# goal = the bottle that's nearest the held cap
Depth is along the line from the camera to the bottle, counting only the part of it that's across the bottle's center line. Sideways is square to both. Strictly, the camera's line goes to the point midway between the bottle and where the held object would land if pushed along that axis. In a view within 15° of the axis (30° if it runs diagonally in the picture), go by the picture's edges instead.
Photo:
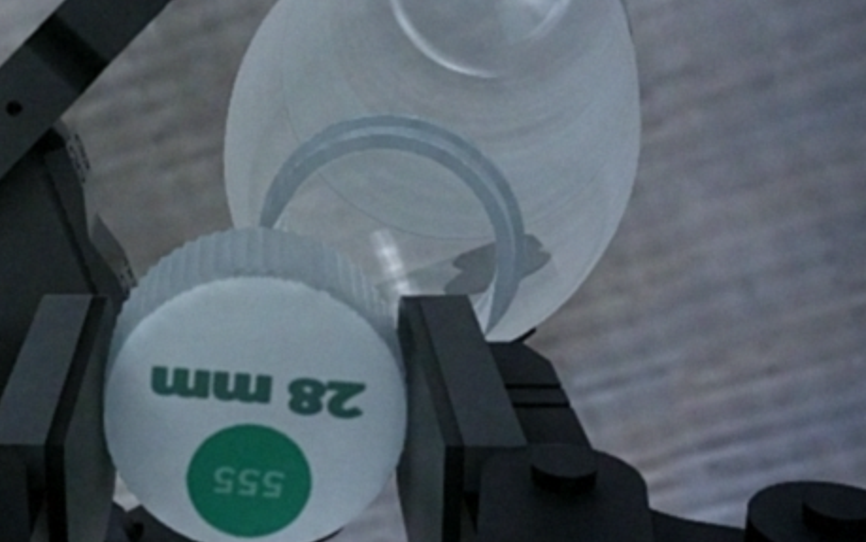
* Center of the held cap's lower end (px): (255, 364)
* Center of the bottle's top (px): (372, 291)
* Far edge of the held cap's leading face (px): (201, 487)
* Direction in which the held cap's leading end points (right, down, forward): [0.03, -0.26, 0.96]
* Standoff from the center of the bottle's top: 1.13 cm
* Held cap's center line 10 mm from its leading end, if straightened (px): (234, 402)
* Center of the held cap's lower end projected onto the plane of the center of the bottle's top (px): (275, 325)
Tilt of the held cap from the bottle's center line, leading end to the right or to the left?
Left
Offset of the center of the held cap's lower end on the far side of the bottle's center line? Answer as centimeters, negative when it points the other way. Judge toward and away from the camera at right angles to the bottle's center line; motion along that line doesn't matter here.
0.87
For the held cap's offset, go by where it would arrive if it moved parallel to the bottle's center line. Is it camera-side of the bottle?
No.
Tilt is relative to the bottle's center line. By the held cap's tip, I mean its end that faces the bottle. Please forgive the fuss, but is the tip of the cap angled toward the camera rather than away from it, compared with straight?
No
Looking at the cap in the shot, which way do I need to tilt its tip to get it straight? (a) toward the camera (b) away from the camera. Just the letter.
a
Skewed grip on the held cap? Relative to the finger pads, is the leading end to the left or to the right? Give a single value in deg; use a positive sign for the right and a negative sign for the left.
0
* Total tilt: 12°
